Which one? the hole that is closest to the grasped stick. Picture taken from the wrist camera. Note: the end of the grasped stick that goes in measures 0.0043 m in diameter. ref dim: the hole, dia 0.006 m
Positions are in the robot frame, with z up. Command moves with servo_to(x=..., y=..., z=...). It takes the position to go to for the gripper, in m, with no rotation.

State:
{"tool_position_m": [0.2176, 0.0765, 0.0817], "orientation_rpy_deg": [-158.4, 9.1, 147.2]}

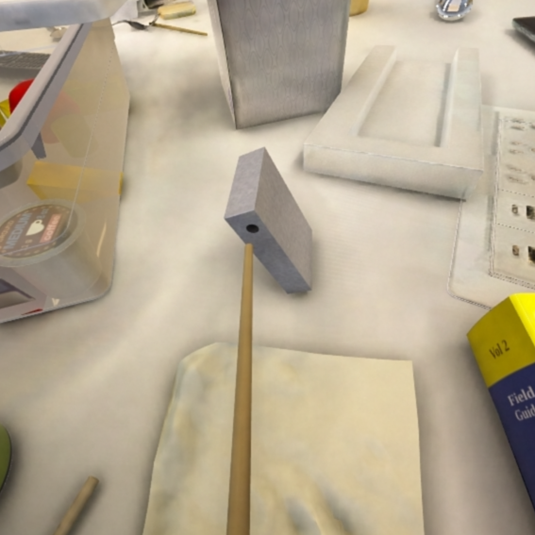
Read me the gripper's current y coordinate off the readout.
0.0765

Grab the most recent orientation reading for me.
[-158.4, 9.1, 147.2]

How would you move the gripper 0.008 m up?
servo_to(x=0.2176, y=0.0765, z=0.0897)
